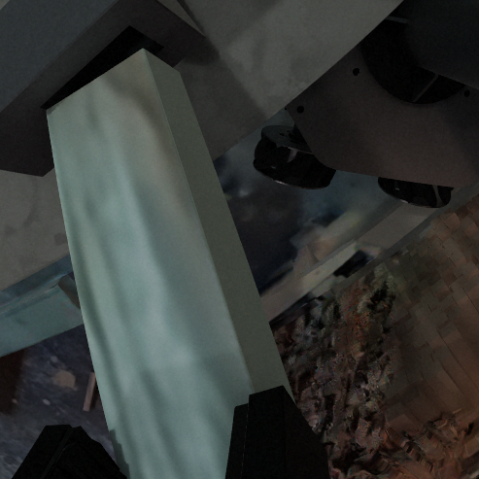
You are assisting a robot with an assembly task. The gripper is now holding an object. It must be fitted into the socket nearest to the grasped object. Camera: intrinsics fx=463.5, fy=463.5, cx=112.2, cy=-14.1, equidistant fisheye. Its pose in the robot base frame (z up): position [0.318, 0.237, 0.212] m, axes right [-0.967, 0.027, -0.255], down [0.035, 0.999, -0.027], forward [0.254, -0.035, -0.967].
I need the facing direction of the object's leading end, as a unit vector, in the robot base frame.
[0.36, -0.71, -0.61]
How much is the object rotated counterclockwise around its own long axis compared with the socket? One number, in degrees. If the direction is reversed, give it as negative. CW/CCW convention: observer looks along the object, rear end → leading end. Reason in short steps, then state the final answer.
Across its leading end, its midline runs from (67,119) to (162,60)
Matched to the socket, that would run from (67,119) to (162,60)
So it's rolled about 0°
=> 0
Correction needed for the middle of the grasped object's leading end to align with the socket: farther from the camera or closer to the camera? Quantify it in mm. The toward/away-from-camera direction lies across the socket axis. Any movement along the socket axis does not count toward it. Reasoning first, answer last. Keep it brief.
Leading end at (112,91), socket at (102,77)
Gap along the axis ≈ 6.4 mm
Pushed straight in, it lands at (103,76)
Its miss has a component of 0.1 px closer to the camera
Scale that way ≈ 1.76 px/mm
Offset = 0.1 / 1.76 = 0.1 mm
=> farther, 0.1 mm
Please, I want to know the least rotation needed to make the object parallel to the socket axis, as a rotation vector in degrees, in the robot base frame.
[-1, -9, 9]
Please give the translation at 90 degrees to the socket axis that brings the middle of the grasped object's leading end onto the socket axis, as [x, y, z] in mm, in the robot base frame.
[0.3, 0.2, 0.1]
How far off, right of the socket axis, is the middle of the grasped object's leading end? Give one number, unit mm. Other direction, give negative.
0.4
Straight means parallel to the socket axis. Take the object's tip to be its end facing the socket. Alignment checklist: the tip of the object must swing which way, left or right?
left
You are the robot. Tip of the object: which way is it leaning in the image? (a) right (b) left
a
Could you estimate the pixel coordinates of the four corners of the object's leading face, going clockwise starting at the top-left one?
(45,110), (143,47), (179,72), (87,127)
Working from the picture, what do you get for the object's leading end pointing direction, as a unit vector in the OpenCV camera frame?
[-0.21, -0.68, 0.71]
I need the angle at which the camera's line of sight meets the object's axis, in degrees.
58°
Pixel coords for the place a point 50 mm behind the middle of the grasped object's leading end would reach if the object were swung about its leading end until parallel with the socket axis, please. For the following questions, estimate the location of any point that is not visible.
(194,233)
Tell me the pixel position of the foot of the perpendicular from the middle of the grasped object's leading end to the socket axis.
(111,92)
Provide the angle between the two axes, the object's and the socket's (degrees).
13°
